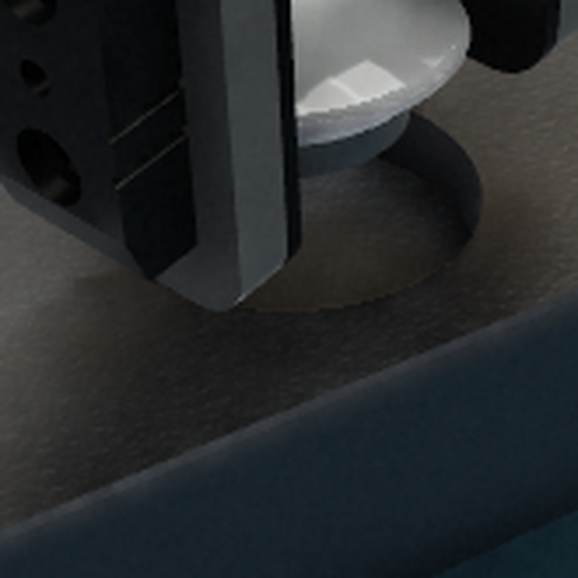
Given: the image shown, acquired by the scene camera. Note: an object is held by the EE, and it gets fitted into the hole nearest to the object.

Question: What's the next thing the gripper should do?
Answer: Swing the object's top 4° right and 3° closer to the camera, pivoting on its leading end. Shift the object 2.6 mm farther from the camera. Then slide it straight in.
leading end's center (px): (287, 116)
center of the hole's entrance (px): (281, 189)
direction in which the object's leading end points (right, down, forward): [0.15, 0.82, 0.56]
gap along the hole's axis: 9.1 mm
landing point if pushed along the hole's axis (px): (285, 207)
